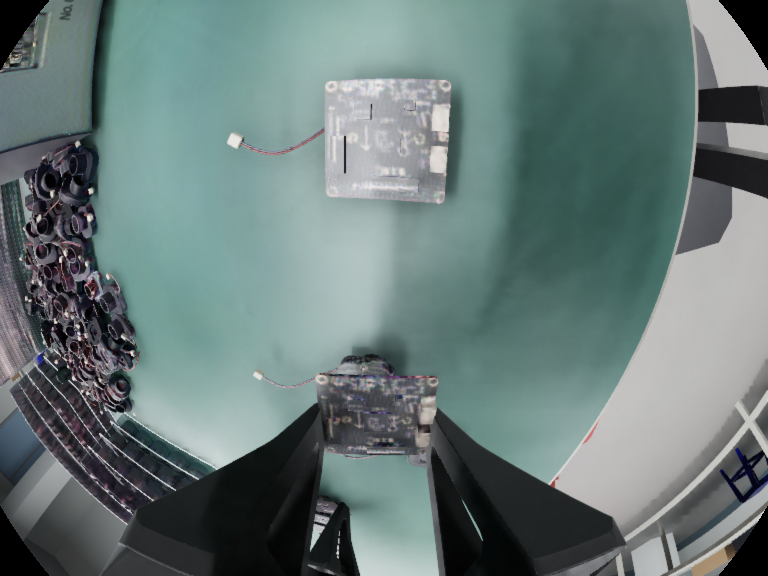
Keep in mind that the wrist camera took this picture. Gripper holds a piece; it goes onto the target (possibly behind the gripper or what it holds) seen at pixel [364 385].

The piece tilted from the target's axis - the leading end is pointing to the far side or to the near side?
far side
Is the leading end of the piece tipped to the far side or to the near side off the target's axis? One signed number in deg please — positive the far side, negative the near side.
8
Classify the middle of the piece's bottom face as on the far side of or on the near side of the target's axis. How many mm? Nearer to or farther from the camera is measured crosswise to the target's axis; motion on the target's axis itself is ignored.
near side, 15.8 mm
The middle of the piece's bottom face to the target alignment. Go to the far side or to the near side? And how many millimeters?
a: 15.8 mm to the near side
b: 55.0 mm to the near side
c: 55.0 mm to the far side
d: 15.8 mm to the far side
d
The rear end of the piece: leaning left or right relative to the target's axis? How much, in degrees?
right, 10°
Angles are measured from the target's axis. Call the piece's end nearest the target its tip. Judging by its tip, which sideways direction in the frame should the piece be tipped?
Right
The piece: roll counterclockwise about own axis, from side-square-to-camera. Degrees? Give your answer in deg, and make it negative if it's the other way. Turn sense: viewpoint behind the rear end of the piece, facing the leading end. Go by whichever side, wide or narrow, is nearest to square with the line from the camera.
-1
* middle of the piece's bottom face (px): (375, 417)
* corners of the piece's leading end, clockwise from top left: (315, 371), (437, 374), (424, 450), (325, 448)
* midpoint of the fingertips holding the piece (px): (375, 418)
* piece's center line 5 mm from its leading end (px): (375, 427)
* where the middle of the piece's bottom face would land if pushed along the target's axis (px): (390, 366)
